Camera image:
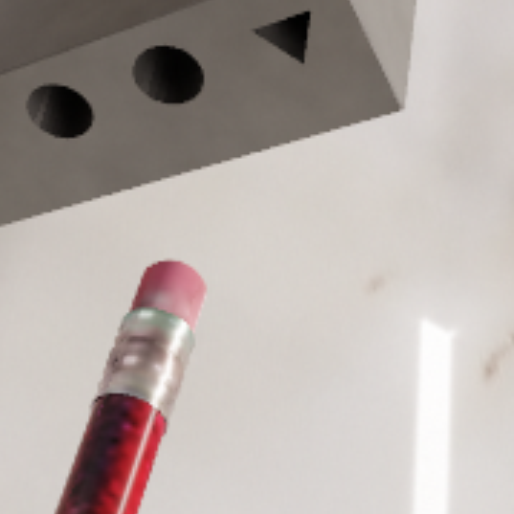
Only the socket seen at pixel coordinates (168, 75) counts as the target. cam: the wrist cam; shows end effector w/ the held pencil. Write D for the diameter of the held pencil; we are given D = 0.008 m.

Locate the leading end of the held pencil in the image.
(176, 278)

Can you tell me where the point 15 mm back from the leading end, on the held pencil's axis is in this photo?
(140, 384)

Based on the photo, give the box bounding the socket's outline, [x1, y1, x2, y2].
[132, 45, 204, 104]

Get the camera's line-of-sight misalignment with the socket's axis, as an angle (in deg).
41

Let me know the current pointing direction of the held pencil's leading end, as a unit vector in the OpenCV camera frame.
[0.25, -0.79, 0.57]

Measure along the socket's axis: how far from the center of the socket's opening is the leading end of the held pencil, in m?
0.031 m

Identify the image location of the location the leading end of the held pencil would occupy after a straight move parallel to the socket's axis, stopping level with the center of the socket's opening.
(220, 91)

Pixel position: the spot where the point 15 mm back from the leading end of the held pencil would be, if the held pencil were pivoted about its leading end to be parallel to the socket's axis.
(150, 387)

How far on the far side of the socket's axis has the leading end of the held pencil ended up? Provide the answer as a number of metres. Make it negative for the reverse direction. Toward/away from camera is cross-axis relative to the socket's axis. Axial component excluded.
0.000

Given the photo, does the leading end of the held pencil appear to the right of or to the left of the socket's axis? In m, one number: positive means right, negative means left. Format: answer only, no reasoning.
0.007

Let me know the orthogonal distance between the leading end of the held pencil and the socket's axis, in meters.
0.007
